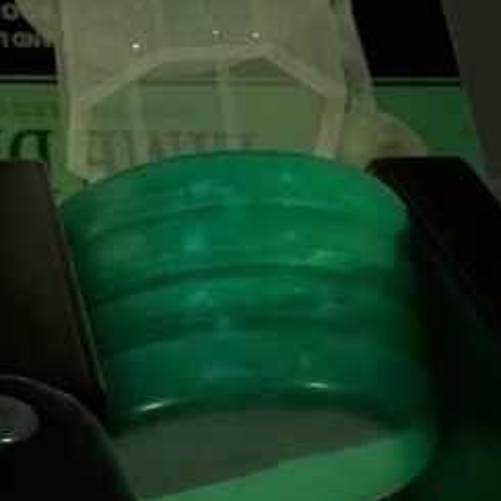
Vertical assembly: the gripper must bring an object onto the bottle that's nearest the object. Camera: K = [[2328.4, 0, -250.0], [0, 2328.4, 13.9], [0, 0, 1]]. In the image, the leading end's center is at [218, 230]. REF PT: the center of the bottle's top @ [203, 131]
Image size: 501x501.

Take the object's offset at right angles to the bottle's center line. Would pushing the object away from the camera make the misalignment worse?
Yes
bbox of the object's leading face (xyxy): [32, 142, 409, 306]
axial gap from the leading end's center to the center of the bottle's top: 6.4 mm
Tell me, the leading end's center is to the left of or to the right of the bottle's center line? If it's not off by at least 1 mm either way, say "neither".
neither
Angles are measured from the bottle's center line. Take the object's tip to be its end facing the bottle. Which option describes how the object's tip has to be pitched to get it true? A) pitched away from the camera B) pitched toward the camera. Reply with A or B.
A
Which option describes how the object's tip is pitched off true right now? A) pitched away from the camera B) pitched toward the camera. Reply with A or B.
B
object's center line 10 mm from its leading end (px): [233, 364]
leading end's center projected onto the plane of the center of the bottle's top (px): [207, 155]
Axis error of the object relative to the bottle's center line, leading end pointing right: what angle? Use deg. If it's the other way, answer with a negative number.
1.9
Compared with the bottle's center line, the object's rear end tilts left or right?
left
